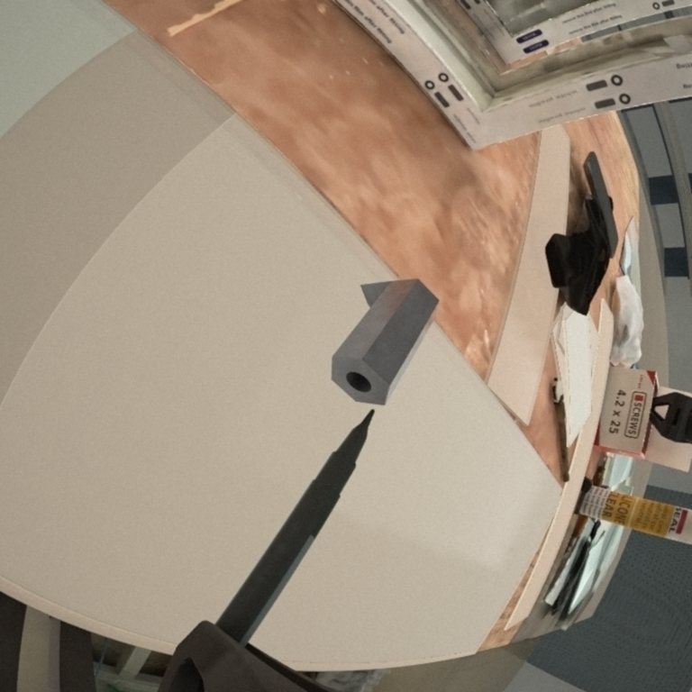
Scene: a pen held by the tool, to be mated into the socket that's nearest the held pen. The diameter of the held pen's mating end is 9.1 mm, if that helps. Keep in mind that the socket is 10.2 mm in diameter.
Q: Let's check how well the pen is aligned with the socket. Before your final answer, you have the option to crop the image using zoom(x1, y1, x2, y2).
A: zoom(300, 340, 460, 500)
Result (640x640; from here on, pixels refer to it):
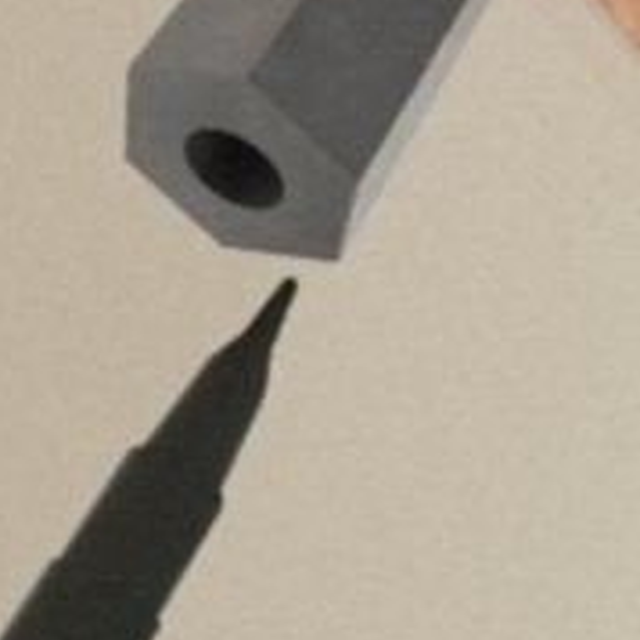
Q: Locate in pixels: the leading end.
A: (295, 275)
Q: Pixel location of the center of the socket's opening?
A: (233, 170)
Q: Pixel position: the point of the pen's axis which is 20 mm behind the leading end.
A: (190, 452)
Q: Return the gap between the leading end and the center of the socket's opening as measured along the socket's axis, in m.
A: 0.0044 m
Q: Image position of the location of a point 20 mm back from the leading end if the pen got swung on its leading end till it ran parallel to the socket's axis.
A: (184, 453)
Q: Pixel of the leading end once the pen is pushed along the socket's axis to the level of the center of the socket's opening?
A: (317, 239)
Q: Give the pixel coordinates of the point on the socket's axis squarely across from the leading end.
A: (209, 204)
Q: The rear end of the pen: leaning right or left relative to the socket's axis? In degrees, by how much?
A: right, 1°
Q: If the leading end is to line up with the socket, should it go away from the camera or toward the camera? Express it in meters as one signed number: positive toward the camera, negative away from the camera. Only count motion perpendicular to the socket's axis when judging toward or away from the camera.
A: 0.0022
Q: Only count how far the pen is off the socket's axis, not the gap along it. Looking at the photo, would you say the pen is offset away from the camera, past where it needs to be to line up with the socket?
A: Yes
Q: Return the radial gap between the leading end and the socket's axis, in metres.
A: 0.0100 m
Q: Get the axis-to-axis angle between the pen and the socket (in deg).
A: 3°
